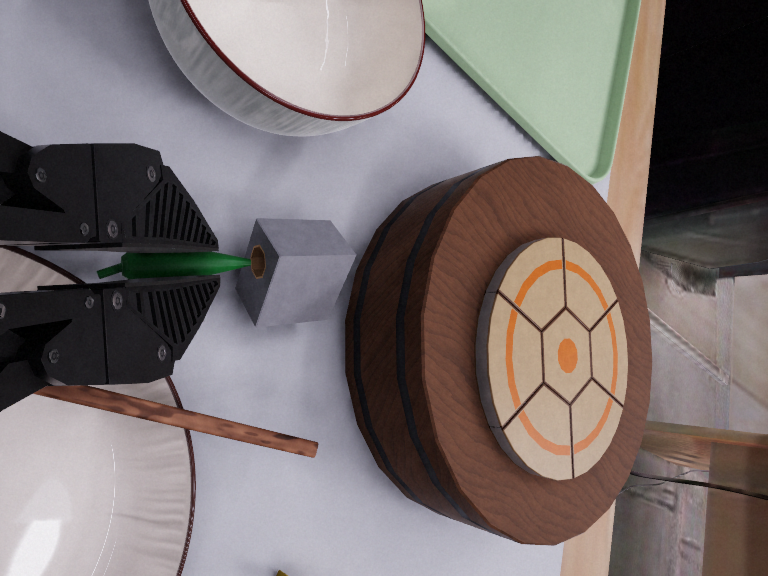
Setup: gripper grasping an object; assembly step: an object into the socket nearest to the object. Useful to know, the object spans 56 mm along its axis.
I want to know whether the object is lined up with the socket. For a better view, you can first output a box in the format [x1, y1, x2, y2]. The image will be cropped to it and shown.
[140, 190, 280, 330]
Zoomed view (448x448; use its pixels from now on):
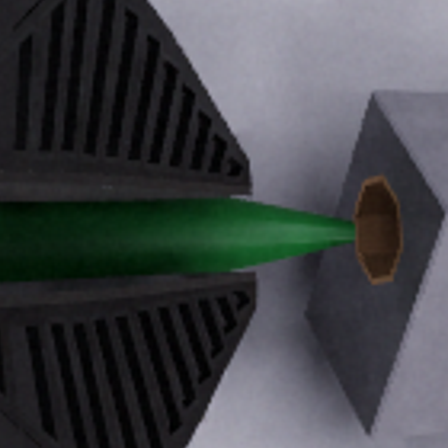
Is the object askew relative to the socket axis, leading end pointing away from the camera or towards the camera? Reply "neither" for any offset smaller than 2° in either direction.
Towards
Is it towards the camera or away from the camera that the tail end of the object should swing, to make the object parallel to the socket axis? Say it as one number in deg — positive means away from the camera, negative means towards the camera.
-7.9
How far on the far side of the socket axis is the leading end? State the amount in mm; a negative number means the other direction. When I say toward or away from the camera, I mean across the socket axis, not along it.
-0.6
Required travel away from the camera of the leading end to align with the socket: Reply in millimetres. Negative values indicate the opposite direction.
0.6
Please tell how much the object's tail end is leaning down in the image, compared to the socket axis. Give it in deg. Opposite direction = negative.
0.2
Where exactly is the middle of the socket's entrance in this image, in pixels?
(377, 230)
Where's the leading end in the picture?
(353, 231)
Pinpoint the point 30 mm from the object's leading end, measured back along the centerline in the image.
(107, 238)
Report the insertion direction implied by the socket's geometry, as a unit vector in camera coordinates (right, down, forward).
[0.78, -0.06, 0.62]
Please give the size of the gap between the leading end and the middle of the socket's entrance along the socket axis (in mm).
3.6 mm
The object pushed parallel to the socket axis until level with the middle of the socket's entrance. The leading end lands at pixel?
(379, 230)
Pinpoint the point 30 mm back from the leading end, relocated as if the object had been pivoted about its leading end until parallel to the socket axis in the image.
(116, 237)
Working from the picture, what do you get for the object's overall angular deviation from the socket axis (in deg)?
7.9°
